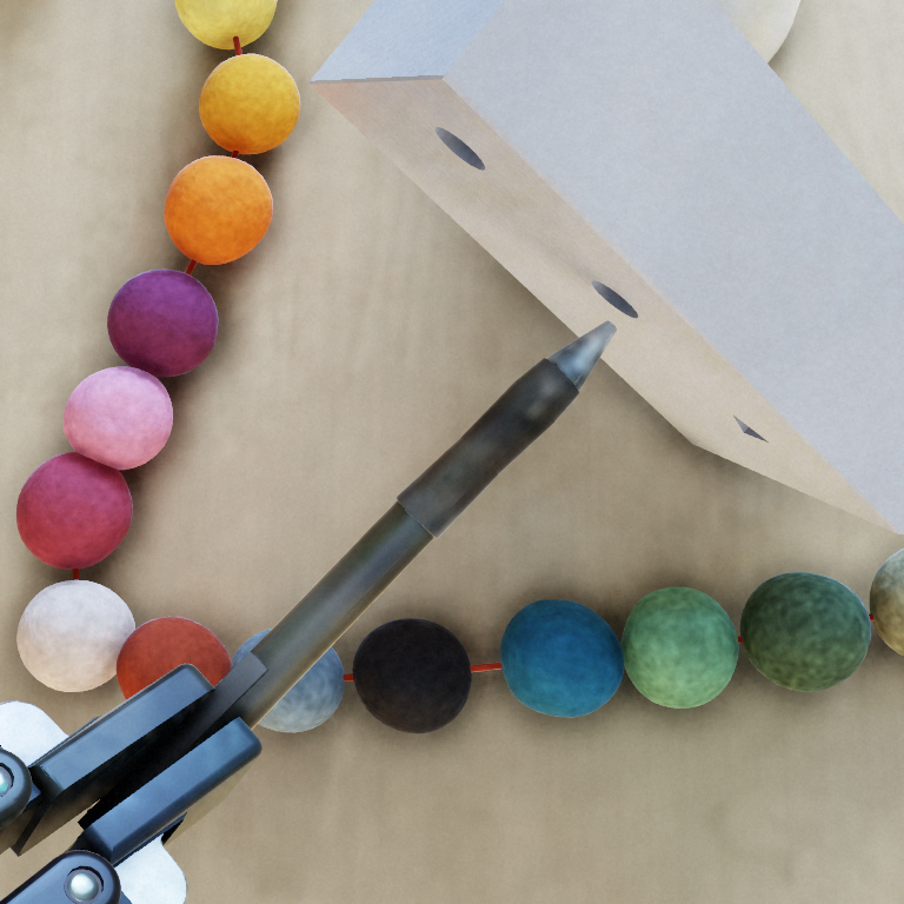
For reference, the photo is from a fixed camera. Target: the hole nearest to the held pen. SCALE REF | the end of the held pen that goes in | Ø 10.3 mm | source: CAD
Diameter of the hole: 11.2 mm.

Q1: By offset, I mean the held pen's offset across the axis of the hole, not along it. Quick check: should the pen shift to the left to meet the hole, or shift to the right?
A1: It should shift to the left.
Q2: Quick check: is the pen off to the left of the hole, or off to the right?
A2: It's off to the right.
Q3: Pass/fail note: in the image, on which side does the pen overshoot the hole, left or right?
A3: Right
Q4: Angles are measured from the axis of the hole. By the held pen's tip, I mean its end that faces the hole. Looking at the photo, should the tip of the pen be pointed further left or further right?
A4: It should be pointed further left.
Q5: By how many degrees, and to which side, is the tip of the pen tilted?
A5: 6.3° to the right
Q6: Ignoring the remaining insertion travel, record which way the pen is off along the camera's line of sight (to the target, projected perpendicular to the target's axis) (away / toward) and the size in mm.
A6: Toward, 9.7 mm
